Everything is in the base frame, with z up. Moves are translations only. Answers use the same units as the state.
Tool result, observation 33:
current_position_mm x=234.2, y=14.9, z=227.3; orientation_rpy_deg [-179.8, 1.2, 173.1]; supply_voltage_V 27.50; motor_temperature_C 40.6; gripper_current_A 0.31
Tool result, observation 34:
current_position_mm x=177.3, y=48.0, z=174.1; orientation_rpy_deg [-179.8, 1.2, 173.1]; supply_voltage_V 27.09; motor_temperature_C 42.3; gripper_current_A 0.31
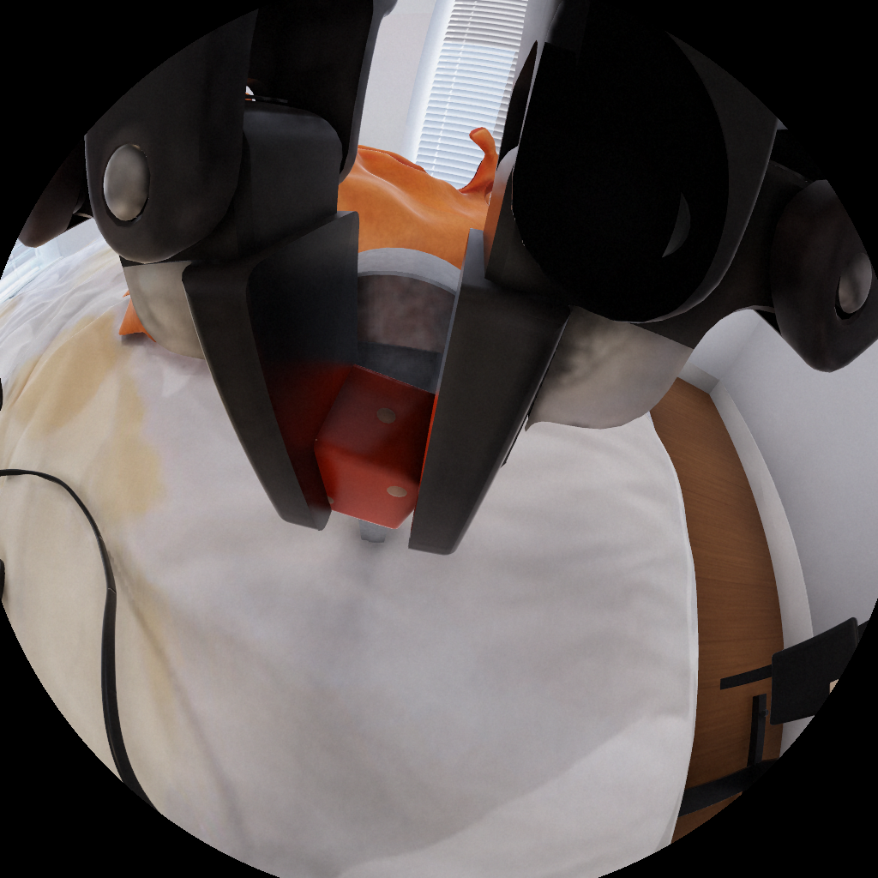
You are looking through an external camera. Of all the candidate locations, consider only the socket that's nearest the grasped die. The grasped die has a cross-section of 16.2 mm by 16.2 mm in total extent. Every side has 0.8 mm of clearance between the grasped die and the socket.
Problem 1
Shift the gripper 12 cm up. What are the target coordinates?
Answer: x=177.3, y=48.0, z=294.1

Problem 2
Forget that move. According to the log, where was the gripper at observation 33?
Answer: x=234.2, y=14.9, z=227.3

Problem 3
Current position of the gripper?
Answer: x=177.3, y=48.0, z=174.1
